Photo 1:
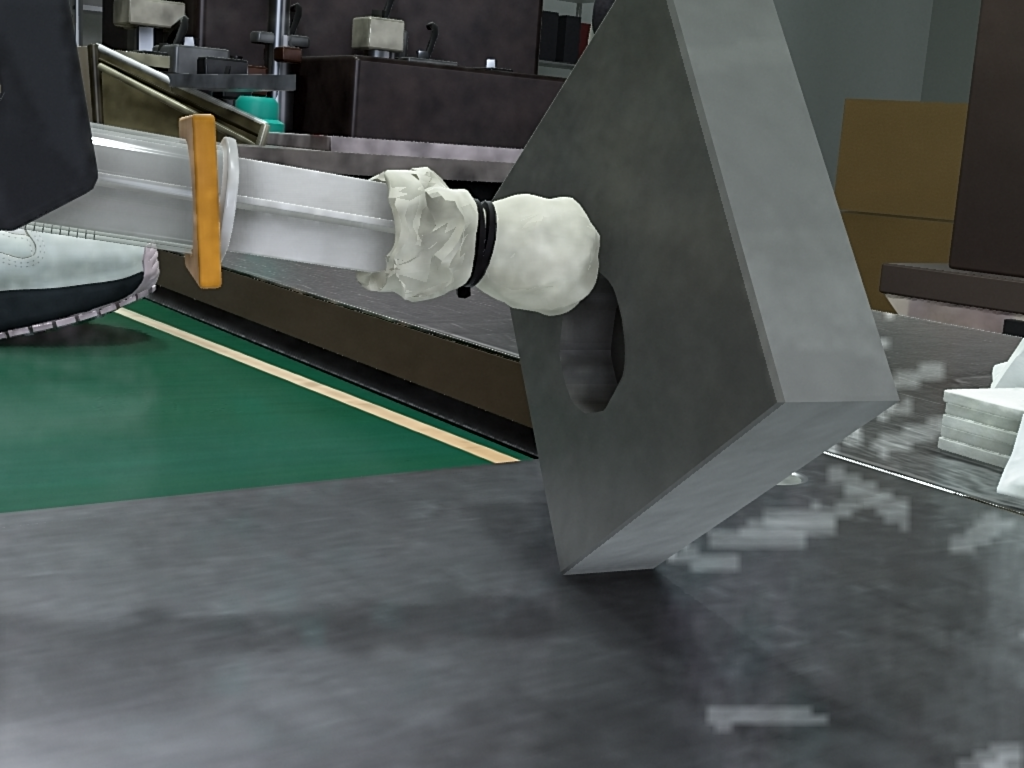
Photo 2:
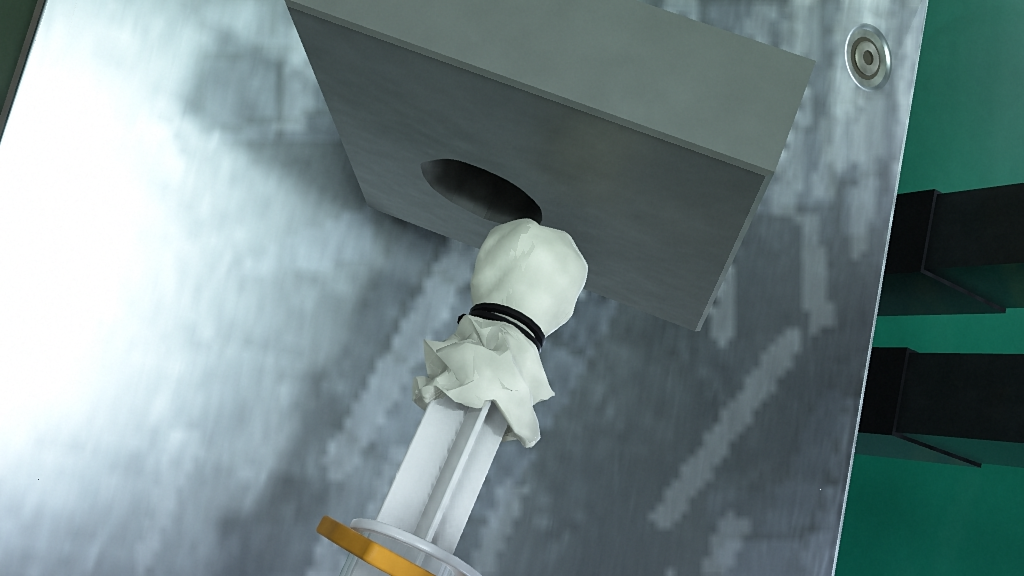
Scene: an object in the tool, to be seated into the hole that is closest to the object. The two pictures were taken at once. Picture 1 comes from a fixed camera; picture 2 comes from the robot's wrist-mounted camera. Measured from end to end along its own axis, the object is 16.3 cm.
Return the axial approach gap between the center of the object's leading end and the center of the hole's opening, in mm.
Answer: 5.4 mm

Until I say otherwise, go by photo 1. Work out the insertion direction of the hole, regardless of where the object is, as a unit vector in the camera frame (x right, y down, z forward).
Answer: [0.92, -0.01, 0.39]

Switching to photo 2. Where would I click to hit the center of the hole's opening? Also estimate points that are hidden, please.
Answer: (482, 195)

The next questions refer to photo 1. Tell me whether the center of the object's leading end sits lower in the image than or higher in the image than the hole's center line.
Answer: Higher

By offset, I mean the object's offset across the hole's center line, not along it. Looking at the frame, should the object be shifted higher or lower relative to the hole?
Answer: Lower

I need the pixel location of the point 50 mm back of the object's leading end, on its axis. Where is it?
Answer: (284, 214)

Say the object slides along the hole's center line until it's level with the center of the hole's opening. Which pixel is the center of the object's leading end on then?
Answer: (620, 264)

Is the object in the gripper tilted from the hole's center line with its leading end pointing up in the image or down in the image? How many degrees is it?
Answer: Down, 6.8 degrees

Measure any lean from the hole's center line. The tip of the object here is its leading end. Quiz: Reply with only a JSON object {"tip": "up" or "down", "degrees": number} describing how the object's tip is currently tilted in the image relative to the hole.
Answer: {"tip": "down", "degrees": 6.8}

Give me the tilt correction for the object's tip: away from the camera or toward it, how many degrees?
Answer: Away from the camera, 3.0°

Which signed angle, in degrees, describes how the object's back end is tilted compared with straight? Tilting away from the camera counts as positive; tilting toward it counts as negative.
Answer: +3.0°

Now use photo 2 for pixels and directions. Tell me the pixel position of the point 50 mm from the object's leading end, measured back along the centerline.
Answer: (435, 493)

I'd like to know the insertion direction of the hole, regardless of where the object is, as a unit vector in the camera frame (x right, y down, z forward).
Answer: [0.38, -0.88, 0.28]

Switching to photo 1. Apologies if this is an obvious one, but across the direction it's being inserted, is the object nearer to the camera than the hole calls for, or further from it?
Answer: nearer

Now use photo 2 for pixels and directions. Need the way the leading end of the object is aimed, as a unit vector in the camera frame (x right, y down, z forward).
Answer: [0.37, -0.84, 0.40]

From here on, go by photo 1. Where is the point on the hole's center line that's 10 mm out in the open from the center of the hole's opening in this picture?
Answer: (537, 343)

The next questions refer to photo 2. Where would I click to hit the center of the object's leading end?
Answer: (549, 236)

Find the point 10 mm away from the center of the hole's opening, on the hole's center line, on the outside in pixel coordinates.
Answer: (461, 241)

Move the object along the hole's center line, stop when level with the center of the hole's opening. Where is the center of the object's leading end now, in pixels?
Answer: (560, 210)

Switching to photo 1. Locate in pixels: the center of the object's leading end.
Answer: (591, 263)

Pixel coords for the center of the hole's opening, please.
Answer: (590, 344)
